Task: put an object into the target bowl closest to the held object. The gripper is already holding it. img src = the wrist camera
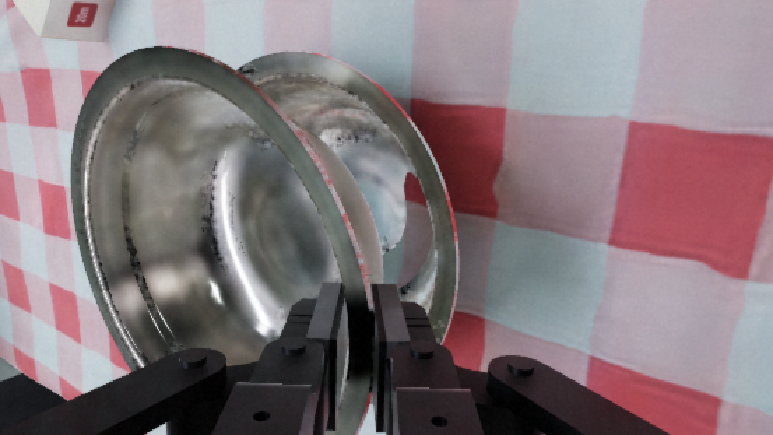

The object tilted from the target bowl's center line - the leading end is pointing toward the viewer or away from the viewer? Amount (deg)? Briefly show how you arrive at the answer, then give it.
If it were straight, the object would be seen about 47° from end-on
It's seen about 48° from end-on
Its rear end leans 48 - 47 = 1° away from the viewer, so its leading end points toward the viewer
=> toward, 1°
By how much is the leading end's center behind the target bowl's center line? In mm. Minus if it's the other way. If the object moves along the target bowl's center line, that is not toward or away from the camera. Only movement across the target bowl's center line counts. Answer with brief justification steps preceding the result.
Leading end at (294, 238), target bowl at (298, 237)
Gap along the axis ≈ 7.6 mm
Pushed straight in, it lands at (309, 233)
Its miss has a component of 11.2 px toward the viewer
Scale that way ≈ 1.9 px/mm
Offset = 11.2 / 1.9 = 5.9 mm
=> -5.9
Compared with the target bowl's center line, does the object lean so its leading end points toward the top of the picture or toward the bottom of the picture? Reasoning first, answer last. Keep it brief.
Leading end at (294, 238)
30 mm back along its center line: (229, 265)
If it were straight, that would be at (228, 260)
The difference has a component of 5.2 px toward the bottom of the picture
At about 3.16 px/mm, that's 5.2 / 3.16 = 1.6 mm
Its rear end leans asin(1.6 / 30) = 3° that way, so its leading end points toward the top of the picture
=> up
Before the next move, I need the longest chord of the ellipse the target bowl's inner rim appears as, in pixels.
327 px
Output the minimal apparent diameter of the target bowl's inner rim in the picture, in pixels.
230 px
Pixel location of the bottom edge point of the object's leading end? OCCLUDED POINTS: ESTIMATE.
(330, 331)
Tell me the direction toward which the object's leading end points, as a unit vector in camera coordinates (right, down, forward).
[0.59, -0.28, 0.75]
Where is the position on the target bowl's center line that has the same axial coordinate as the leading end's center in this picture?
(284, 242)
